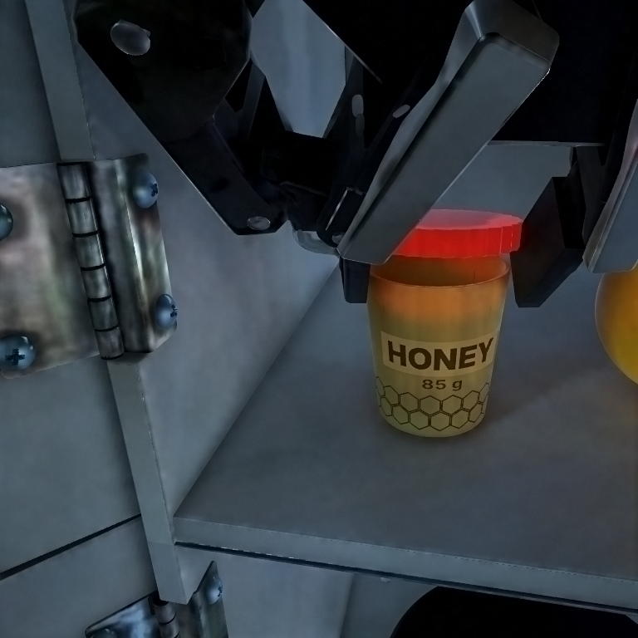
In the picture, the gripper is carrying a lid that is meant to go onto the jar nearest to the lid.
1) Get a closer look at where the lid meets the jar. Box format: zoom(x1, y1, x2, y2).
zoom(380, 160, 620, 400)
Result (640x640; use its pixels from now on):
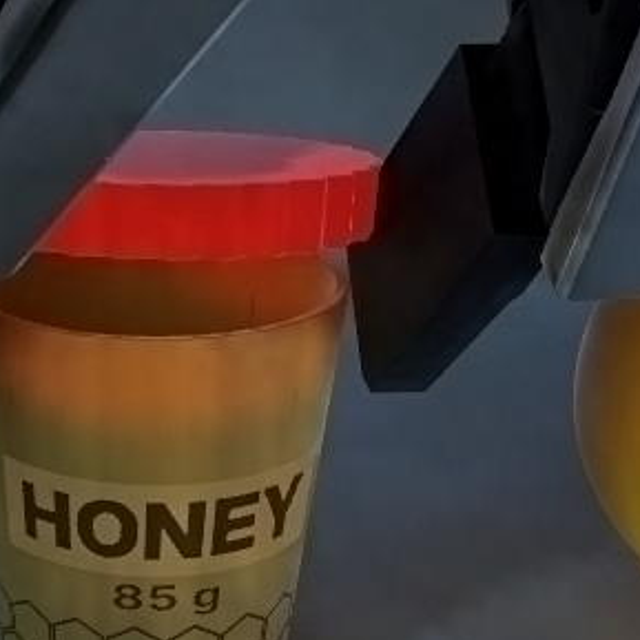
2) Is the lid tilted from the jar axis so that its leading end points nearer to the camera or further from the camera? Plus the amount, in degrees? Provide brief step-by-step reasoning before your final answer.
If it were straight, the lid would be seen about 74° from end-on
It's seen about 80° from end-on
Its top leans 80 - 74 = 6° further from the camera, so its leading end points nearer to the camera
Answer: nearer, 6 degrees
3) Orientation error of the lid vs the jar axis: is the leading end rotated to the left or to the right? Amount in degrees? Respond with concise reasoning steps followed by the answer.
Leading end at [152, 220]
10 mm back along its center line: [157, 134]
If it were straight, that would be at [155, 135]
The difference has a component of 1.8 px to the right
At about 8.87 px/mm, that's 1.8 / 8.87 = 0.2 mm
Its top leans asin(0.2 / 10) = 1° that way, so its leading end points to the left
Answer: left, 1 degree
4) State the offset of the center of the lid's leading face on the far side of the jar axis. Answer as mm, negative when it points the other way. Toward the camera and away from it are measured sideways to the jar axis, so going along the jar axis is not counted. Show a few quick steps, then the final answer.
Leading end at [152, 220], jar at [147, 274]
Gap along the axis ≈ 5.7 mm
Pushed straight on, it lands at [150, 266]
Its miss has a component of 7.3 px further from the camera
Scale that way ≈ 2.55 px/mm
Offset = 7.3 / 2.55 = 2.9 mm
Answer: 2.9
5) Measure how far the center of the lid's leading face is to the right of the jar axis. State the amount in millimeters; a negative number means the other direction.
0.3
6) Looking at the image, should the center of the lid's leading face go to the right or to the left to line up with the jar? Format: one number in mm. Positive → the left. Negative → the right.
0.3
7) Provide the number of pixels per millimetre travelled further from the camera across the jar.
2.6
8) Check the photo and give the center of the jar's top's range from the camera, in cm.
17.8 cm
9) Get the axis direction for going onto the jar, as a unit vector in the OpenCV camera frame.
[0.05, 0.92, 0.39]
